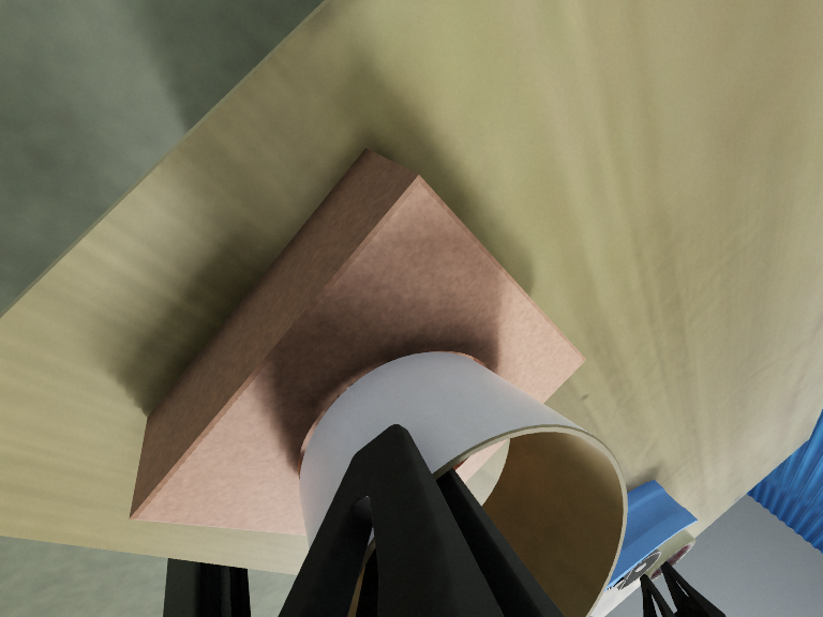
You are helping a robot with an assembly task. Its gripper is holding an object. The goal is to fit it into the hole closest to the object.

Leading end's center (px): [419, 462]
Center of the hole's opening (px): [408, 439]
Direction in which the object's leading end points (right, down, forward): [-0.39, -0.22, 0.89]
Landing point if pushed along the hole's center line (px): [404, 434]
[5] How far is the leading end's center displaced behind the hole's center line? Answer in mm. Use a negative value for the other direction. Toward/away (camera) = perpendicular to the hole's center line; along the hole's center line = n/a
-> -4
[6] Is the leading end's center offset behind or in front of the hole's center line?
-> In front
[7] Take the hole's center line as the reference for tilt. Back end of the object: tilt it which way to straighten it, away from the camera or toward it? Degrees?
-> Away from the camera, 17°
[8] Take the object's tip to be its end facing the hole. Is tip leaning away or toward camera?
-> away
